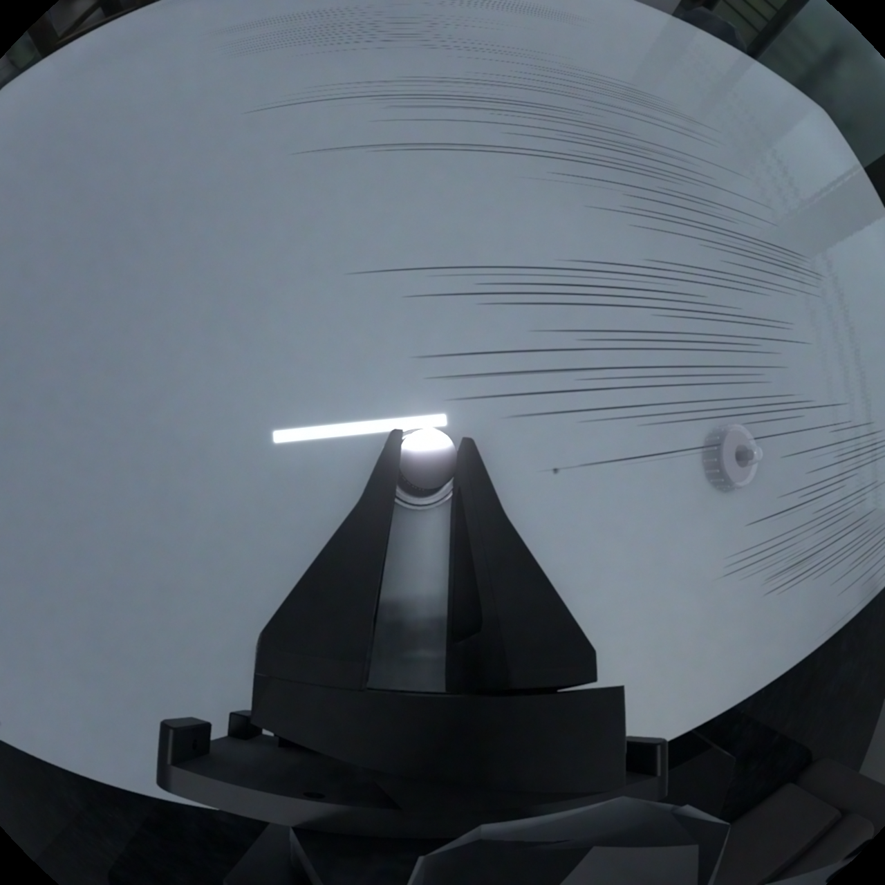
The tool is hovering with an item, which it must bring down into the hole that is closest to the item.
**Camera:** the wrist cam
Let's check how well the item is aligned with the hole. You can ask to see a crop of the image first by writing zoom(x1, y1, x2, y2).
zoom(370, 390, 490, 510)
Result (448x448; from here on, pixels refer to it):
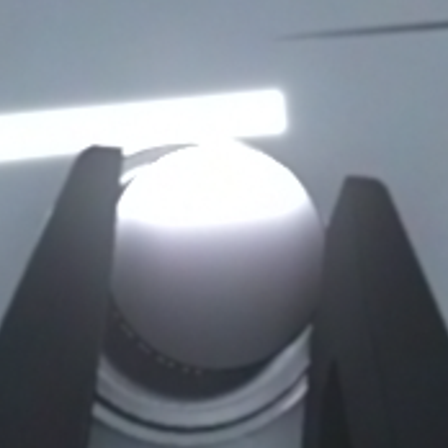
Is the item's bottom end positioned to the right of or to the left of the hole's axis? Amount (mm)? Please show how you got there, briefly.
Leading end at (214, 260), hole at (191, 284)
Gap along the axis ≈ 3.0 mm
Pushed straight in, it lands at (211, 262)
Its miss has a component of 20.0 px right
Scale that way ≈ 11.03 px/mm
Offset = 20.0 / 11.03 = 1.8 mm
So: 1.8 mm right
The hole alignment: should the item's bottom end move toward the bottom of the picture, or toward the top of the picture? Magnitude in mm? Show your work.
Leading end at (214, 260), hole at (191, 284)
Gap along the axis ≈ 3.0 mm
Pushed straight in, it lands at (211, 262)
Its miss has a component of 21.9 px toward the top of the picture
Scale that way ≈ 11.04 px/mm
Offset = 21.9 / 11.04 = 2.0 mm
So: 2.0 mm down
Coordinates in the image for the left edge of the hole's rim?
(66, 283)
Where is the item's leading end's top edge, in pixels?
(214, 148)
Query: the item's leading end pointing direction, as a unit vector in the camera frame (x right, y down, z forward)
[-0.13, 0.12, 0.98]
